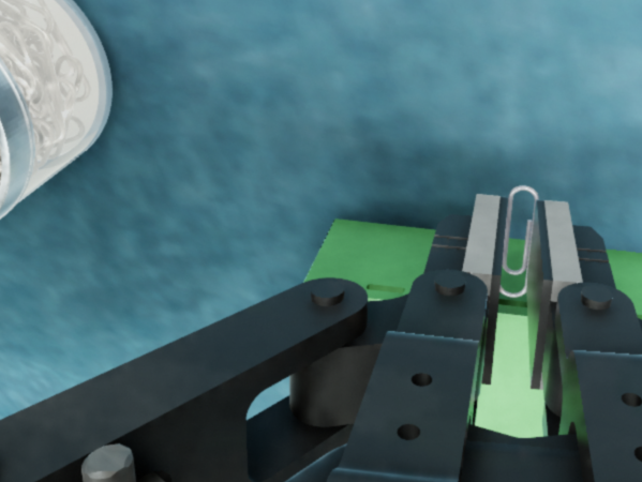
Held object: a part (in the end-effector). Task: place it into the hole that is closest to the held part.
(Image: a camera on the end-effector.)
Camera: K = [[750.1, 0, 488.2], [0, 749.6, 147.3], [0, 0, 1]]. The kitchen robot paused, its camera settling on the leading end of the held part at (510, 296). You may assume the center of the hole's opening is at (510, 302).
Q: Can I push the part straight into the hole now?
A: Not yet. Twist the part 5° anticlockwise, as seen from its back end. Then push it straight in.
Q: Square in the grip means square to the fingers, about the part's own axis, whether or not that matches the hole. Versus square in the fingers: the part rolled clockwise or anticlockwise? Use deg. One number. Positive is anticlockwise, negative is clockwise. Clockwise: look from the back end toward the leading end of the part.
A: -6
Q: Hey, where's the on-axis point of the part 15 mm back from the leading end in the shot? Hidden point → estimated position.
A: (516, 241)
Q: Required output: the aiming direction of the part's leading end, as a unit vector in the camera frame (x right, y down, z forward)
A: [-0.07, 0.90, 0.44]
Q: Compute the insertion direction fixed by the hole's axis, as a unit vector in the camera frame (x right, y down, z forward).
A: [-0.09, 0.90, 0.43]
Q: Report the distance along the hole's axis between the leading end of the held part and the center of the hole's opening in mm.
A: 1 mm
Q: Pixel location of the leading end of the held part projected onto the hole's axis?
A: (510, 297)
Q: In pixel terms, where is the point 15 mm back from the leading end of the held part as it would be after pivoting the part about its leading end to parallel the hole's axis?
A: (517, 241)
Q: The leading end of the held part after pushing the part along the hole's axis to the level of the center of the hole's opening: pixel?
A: (510, 302)
